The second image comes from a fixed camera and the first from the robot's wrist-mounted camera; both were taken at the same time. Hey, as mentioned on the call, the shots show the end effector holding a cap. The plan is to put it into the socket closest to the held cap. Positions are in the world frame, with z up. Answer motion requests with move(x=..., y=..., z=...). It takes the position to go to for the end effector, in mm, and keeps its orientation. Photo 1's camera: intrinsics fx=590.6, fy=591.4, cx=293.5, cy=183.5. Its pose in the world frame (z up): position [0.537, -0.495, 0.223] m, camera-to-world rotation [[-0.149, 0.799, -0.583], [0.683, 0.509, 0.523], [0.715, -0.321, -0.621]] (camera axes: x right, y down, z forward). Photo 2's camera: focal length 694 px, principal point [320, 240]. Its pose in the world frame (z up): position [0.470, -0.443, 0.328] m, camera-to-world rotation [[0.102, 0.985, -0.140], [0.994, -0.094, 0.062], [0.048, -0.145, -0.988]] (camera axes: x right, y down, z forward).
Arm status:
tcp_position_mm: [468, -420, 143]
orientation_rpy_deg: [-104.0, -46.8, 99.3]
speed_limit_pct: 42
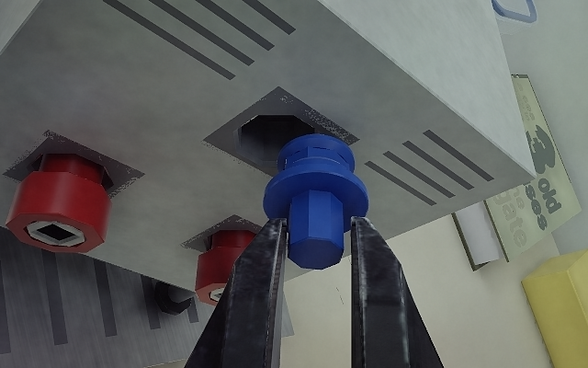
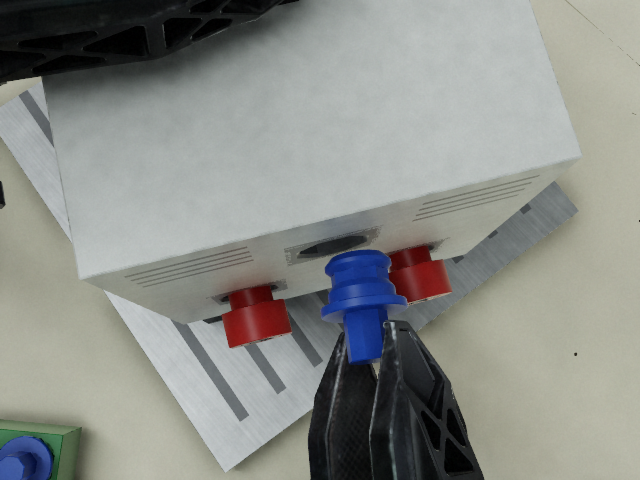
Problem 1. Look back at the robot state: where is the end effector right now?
[468, -420, 143]
